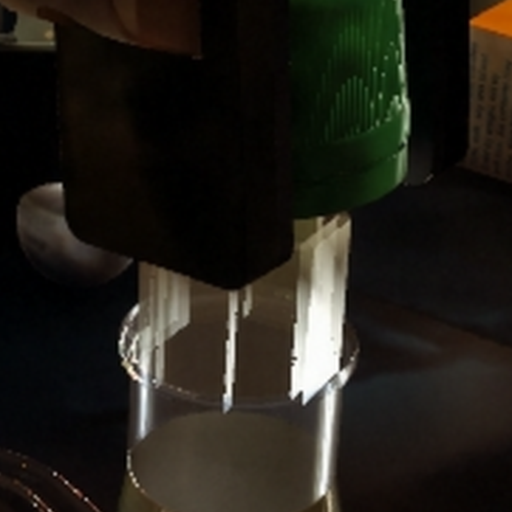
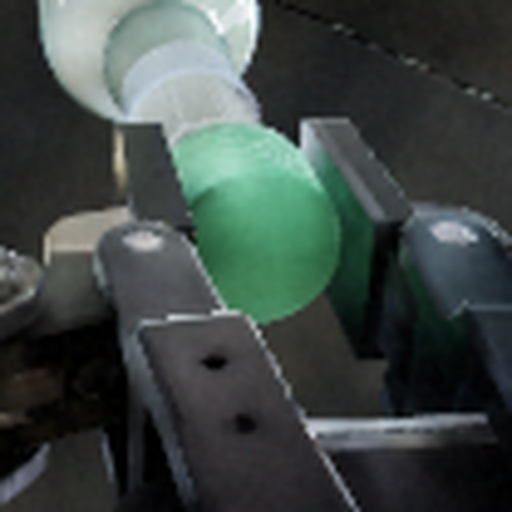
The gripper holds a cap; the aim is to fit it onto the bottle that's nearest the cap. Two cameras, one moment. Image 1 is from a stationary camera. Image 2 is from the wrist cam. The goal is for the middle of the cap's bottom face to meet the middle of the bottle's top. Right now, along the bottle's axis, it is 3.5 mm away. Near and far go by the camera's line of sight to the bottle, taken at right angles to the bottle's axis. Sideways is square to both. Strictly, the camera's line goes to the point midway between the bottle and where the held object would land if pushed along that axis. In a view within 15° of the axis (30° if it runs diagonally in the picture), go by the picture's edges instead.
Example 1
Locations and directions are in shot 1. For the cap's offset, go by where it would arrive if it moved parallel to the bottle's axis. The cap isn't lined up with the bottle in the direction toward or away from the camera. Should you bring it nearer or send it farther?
Nearer
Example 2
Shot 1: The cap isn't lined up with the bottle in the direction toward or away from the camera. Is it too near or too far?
Too far
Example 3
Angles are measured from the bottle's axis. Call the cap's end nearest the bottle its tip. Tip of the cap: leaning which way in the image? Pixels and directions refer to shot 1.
Right
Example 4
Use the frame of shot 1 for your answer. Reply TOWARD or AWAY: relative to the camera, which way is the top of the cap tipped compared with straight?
AWAY
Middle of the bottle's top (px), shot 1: [246, 208]
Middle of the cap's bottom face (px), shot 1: [281, 173]
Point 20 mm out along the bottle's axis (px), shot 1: [256, 19]
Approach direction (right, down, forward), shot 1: [-0.06, 0.92, 0.39]
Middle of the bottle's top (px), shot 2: [210, 171]
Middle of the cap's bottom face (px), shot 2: [230, 192]
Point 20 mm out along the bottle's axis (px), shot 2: [237, 238]
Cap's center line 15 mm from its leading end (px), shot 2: [249, 232]
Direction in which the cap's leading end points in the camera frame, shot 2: [-0.06, -0.30, 0.95]
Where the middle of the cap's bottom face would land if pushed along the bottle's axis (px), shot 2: [225, 181]
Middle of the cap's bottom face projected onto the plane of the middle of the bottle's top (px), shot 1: [279, 205]
